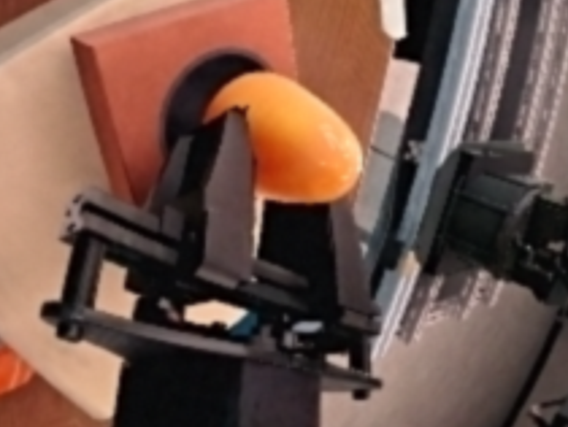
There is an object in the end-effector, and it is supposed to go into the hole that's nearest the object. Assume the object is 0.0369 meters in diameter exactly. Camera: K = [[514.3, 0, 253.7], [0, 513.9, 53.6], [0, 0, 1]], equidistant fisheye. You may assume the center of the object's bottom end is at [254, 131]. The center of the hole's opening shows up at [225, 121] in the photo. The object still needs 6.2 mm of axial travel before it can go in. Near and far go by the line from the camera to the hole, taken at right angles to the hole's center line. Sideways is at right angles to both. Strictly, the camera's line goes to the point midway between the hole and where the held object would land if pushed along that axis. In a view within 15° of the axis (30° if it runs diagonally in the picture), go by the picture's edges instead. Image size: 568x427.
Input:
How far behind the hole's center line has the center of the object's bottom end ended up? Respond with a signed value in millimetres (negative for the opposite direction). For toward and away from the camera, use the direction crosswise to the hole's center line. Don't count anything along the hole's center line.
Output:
7.0
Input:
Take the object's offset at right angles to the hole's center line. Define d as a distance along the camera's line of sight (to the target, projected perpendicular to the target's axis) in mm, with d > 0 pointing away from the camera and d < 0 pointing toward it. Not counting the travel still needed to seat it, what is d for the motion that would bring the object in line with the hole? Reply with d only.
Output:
-7.0
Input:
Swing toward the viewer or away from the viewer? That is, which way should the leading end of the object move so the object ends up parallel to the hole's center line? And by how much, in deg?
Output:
toward, 9°
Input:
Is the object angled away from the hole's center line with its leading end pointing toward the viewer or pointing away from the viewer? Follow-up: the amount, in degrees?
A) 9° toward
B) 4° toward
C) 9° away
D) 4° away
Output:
C
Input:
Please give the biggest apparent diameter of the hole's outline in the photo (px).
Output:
135 px
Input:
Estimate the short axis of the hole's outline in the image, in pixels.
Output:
108 px
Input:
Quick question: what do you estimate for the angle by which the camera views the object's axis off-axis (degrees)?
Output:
32°
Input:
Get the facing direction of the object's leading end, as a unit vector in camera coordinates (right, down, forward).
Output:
[-0.49, -0.09, 0.87]
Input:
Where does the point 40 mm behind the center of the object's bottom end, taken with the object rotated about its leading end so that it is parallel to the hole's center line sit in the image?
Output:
[350, 174]
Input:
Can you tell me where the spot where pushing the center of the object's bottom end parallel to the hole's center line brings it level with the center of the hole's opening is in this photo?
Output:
[242, 125]
